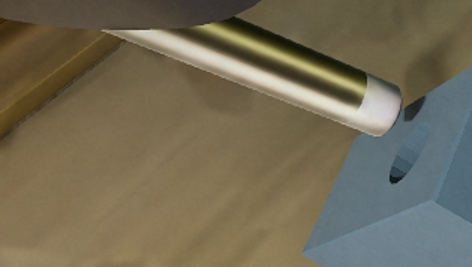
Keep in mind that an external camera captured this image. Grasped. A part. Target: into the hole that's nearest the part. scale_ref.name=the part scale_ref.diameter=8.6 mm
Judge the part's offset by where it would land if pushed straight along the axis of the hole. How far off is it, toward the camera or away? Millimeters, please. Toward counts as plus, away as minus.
-4.0 mm

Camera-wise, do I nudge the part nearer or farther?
nearer

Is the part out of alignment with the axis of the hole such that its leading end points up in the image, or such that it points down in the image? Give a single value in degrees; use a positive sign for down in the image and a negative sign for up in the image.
-7.9

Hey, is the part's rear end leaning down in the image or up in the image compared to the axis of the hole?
down

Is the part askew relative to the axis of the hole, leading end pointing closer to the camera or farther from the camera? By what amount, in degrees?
12.1 degrees farther

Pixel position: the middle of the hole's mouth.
(409, 152)

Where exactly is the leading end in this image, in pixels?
(389, 112)

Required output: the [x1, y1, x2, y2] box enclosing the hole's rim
[389, 121, 429, 183]

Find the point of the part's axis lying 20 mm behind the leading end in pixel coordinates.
(276, 65)

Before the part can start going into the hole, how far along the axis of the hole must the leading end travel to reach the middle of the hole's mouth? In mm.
4.9 mm

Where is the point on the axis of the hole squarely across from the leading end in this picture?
(382, 136)

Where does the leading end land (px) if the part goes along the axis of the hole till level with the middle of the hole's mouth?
(415, 127)
